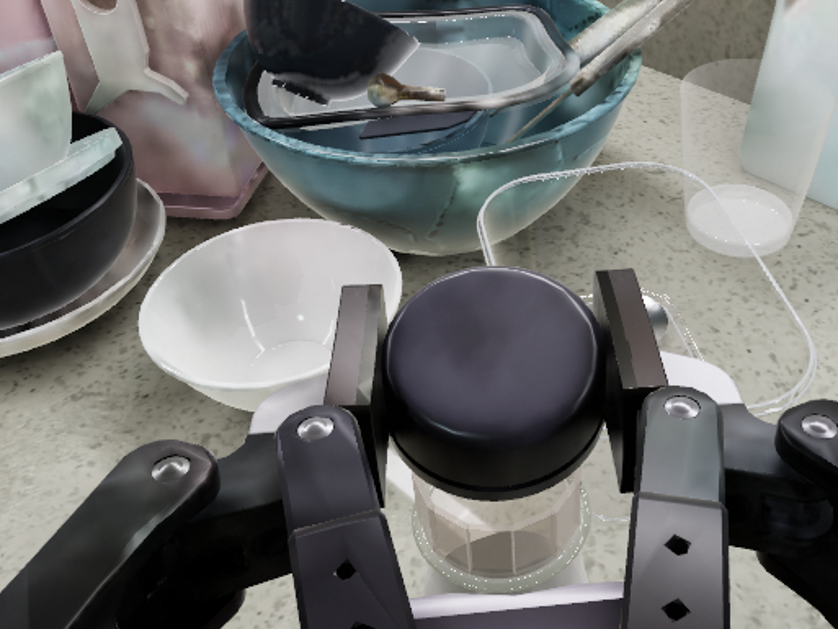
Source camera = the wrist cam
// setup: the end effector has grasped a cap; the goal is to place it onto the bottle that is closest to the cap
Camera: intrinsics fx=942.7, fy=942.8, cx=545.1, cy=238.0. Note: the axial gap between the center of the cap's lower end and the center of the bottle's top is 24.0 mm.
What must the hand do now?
Swing the cap's back end 10.6° farther from the camera, pivoting on its leading end. Shift the cap 6.2 mm farther from the camera. Then guide it straight on.
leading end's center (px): (495, 400)
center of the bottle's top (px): (497, 459)
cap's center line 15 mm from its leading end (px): (494, 353)
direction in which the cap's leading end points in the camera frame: [-0.02, 0.68, 0.74]
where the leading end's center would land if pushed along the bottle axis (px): (500, 483)
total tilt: 10.6°
